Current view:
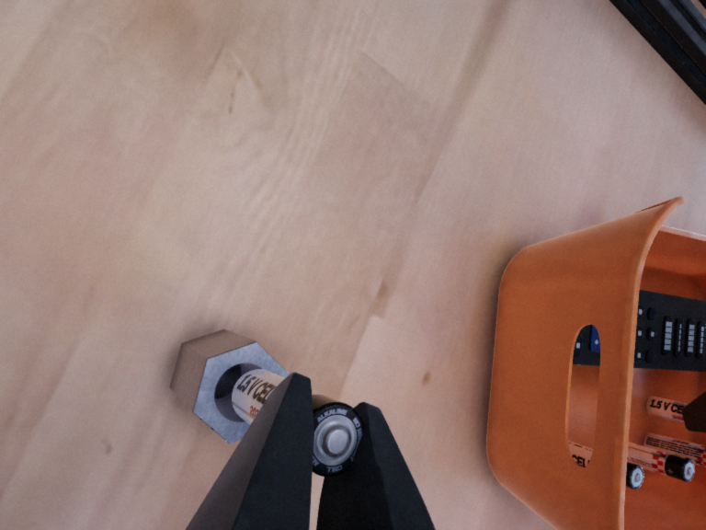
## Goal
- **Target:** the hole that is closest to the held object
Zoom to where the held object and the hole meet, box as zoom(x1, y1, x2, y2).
zoom(130, 310, 320, 500)
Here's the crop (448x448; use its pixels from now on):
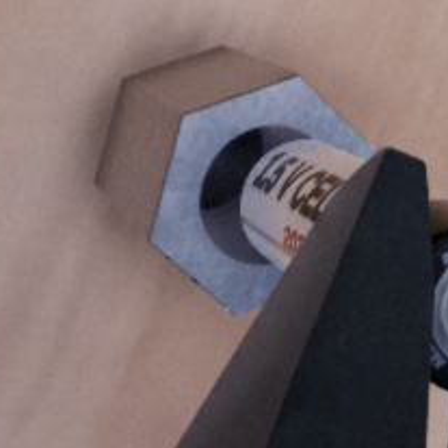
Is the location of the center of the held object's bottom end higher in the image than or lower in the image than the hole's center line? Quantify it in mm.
higher, 1 mm
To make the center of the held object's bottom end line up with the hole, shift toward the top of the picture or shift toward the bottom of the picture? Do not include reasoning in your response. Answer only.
down
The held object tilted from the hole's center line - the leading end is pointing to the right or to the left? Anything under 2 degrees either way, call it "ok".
ok
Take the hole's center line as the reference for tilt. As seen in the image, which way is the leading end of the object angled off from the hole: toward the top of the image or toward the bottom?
bottom
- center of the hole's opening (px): (268, 194)
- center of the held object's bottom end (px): (298, 200)
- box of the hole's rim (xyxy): [199, 125, 334, 264]
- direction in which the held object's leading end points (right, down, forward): [-0.47, 0.04, 0.88]
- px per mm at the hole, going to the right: 8.0
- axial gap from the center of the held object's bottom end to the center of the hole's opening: 9 mm
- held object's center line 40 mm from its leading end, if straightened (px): (445, 296)
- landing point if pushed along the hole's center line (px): (275, 185)
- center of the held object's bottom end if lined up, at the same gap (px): (291, 210)
